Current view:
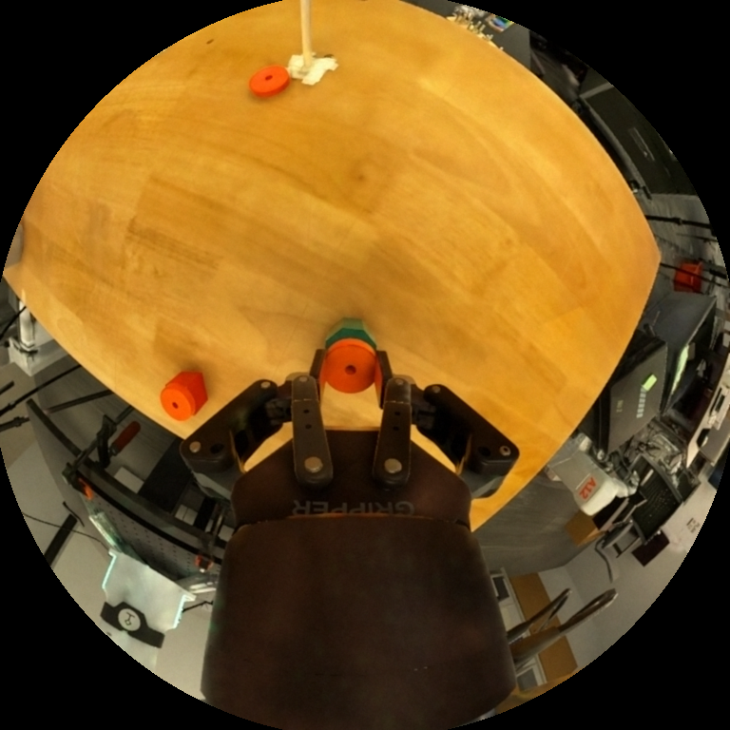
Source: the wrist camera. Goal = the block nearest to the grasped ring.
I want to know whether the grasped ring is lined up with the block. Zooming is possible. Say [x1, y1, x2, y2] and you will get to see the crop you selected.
[320, 290, 430, 400]
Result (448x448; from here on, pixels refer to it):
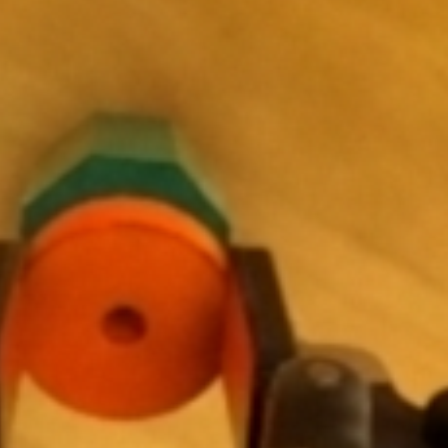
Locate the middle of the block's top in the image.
(123, 259)
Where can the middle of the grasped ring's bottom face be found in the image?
(124, 299)
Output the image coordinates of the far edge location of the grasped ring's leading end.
(126, 391)
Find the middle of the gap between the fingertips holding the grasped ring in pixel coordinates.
(124, 295)
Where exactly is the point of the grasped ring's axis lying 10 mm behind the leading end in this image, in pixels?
(124, 328)
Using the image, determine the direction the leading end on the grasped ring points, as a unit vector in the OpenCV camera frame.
[-0.04, -0.47, 0.88]
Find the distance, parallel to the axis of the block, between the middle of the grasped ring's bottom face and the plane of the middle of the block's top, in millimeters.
13 mm
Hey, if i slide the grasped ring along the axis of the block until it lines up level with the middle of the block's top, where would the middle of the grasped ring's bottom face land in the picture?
(123, 272)
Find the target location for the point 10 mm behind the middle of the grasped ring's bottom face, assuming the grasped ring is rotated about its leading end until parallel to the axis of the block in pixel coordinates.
(124, 323)
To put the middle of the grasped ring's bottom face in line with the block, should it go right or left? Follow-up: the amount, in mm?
0 mm
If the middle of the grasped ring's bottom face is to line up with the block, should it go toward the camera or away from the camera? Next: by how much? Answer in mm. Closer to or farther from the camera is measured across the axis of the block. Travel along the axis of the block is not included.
toward, 3 mm
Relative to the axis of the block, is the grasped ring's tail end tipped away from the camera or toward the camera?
away
